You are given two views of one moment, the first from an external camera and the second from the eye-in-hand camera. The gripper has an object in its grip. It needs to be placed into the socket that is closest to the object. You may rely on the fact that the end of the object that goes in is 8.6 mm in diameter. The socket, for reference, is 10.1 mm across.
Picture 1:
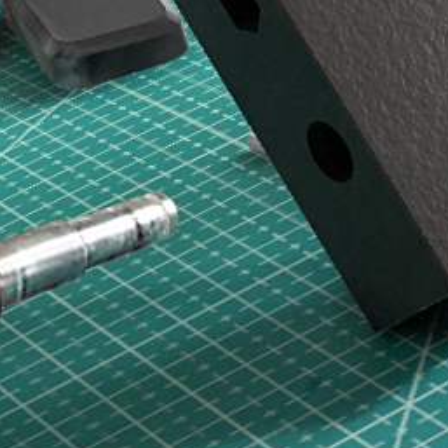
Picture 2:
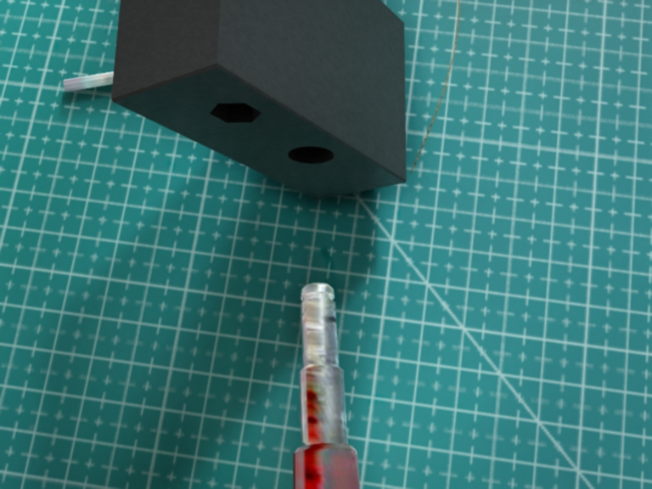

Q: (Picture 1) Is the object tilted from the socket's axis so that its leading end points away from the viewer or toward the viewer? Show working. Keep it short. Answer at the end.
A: If it were straight, the object would be seen about 63° from end-on
It's seen about 55° from end-on
Its rear end leans 63 - 55 = 8° toward the viewer, so its leading end points away from the viewer
Final answer: Away

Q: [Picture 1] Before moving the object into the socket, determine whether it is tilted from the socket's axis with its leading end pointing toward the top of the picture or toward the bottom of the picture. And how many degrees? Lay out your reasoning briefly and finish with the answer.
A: Leading end at [166, 212]
20 mm back along its center line: [53, 255]
If it were straight, that would be at [52, 277]
The difference has a component of 18.9 px toward the top of the picture
At about 7.37 px/mm, that's 18.9 / 7.37 = 2.6 mm
Its rear end leans asin(2.6 / 20) = 7° that way, so its leading end points toward the bottom of the picture
Final answer: Down, 7 degrees

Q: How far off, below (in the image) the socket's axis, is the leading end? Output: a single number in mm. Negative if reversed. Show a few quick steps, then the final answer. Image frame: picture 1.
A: Leading end at [166, 212], socket at [329, 151]
Gap along the axis ≈ 30.8 mm
Pushed straight in, it lands at [330, 119]
Its miss has a component of 27.7 px toward the top of the picture
Scale that way ≈ 6.84 px/mm
Offset = 27.7 / 6.84 = 4.0 mm
Final answer: -4.0

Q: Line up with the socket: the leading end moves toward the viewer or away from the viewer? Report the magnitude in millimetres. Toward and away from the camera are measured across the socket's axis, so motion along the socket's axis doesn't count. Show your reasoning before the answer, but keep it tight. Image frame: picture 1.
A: Picture 1: leading end at [166, 212], socket at [329, 151]
Picture 2: leading end at [317, 287], socket at [311, 155]
Let g be the gap along the axis, d the offset away from picture 1's camera, and s the offset downward in picture 1
s ≈ -4.0 mm
In picture 1 it looks 24.0 mm out along the axis: 0.86 g + 0.51 d = 24.0
In picture 2 it looks 1.8 mm across the axis (right is positive): -0.85 d + 0.53 s = 1.8
Solving: g = 30.6 mm, d = -4.6 mm
Final answer: Away, 4.6 mm
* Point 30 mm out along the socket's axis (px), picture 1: [172, 242]
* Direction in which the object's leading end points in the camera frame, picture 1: [0.79, -0.26, 0.56]
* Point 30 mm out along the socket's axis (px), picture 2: [308, 289]
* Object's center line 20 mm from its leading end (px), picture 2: [321, 384]
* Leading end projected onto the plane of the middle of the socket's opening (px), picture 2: [319, 145]
